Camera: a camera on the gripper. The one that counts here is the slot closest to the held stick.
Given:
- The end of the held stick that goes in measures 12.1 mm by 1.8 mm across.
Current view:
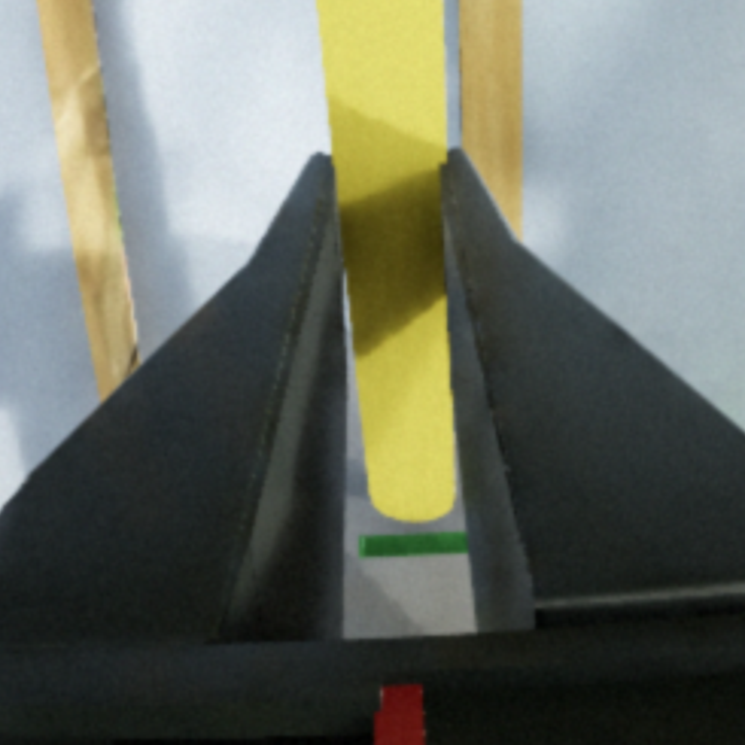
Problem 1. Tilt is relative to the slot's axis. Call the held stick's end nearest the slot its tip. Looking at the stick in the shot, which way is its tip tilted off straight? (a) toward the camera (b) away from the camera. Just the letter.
b
